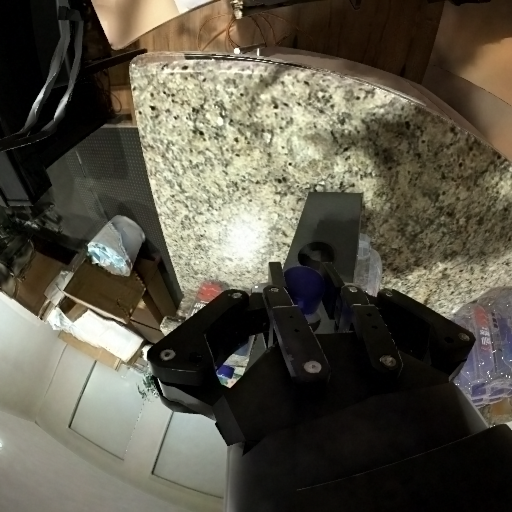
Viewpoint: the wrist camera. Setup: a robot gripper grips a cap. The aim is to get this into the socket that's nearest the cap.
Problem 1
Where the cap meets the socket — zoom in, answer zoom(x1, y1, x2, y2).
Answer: zoom(240, 280, 350, 390)
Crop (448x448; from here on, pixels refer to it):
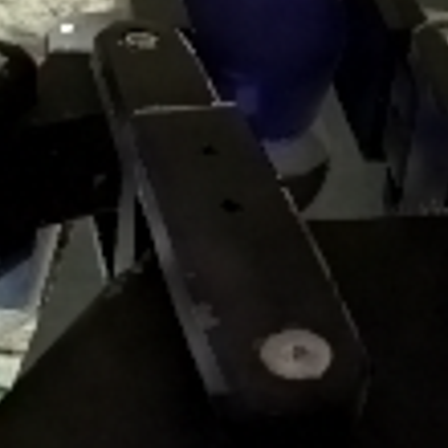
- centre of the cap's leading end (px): [237, 82]
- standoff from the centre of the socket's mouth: 31 mm
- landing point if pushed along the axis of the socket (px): [258, 167]
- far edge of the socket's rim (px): [220, 83]
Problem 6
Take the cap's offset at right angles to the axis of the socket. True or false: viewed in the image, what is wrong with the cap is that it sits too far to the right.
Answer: True
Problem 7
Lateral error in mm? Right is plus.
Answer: 3 mm
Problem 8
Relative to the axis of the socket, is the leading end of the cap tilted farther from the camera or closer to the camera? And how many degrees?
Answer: closer, 1.9°
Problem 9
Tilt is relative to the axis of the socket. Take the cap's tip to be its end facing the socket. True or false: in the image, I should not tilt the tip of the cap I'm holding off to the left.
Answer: True
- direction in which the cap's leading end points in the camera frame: [-0.04, 0.73, 0.68]
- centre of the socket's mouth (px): [239, 156]
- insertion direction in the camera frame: [0.27, 0.66, 0.70]
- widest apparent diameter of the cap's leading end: 176 px
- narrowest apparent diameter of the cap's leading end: 137 px
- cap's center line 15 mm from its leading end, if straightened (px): [223, 31]
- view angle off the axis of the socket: 28.7°
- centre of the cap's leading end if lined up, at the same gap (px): [215, 70]
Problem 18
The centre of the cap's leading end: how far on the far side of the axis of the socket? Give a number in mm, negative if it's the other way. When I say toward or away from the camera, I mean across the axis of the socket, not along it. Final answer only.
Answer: -3
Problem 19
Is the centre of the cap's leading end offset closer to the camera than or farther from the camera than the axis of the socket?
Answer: closer
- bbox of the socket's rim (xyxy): [151, 79, 330, 239]
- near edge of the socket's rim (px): [260, 235]
